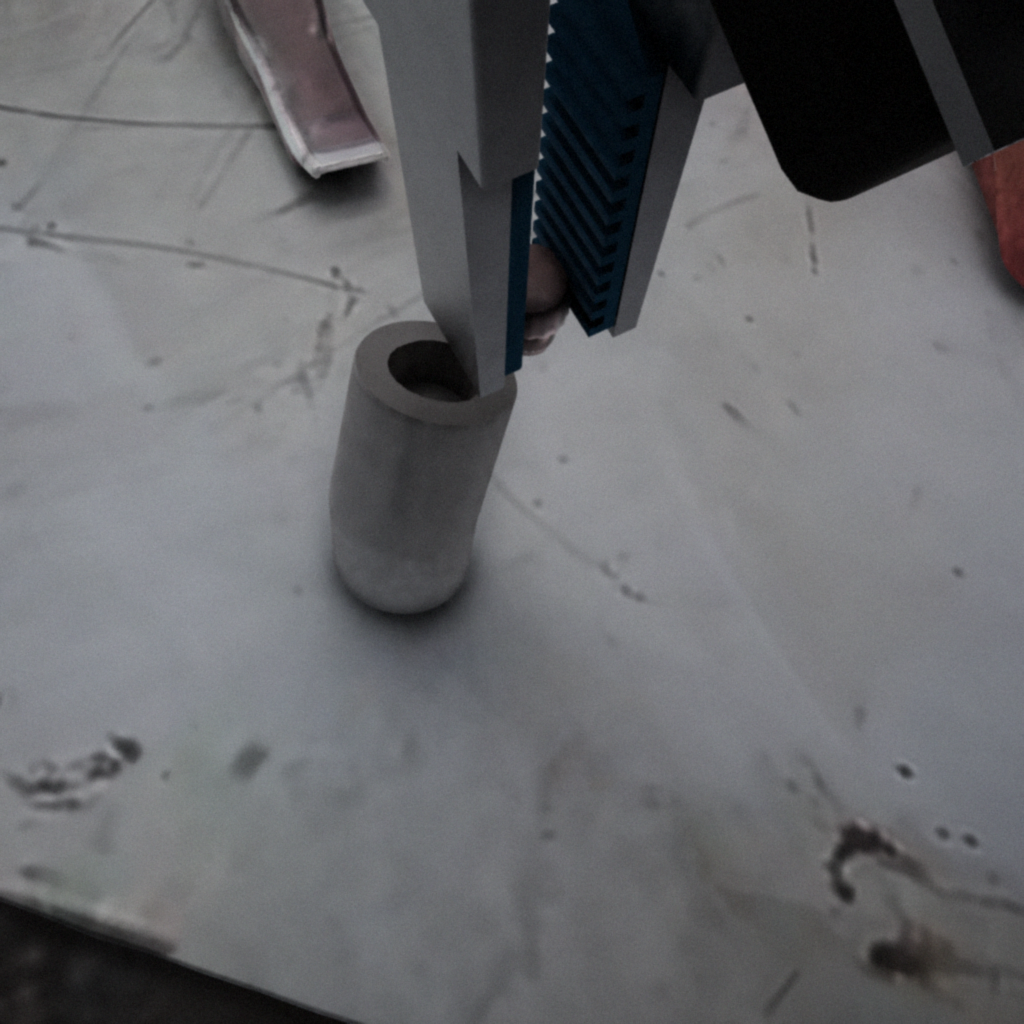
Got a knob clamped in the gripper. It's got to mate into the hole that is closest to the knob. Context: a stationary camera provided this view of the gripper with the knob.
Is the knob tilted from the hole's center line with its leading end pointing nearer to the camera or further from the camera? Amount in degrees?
Further, 25°
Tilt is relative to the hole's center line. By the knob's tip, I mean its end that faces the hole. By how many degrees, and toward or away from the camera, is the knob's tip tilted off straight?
25 degrees, away from the camera.
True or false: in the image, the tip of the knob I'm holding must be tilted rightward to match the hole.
False
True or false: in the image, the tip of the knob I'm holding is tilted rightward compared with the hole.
True
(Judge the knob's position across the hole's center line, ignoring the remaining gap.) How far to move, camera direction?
1.0 mm away from the camera.
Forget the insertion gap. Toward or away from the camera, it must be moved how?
Away from the camera
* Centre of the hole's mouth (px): [437, 370]
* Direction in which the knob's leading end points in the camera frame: [-0.03, 0.38, 0.92]
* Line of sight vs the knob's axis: 31°
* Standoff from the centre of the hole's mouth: 11.1 mm
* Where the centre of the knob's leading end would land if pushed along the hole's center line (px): [507, 395]
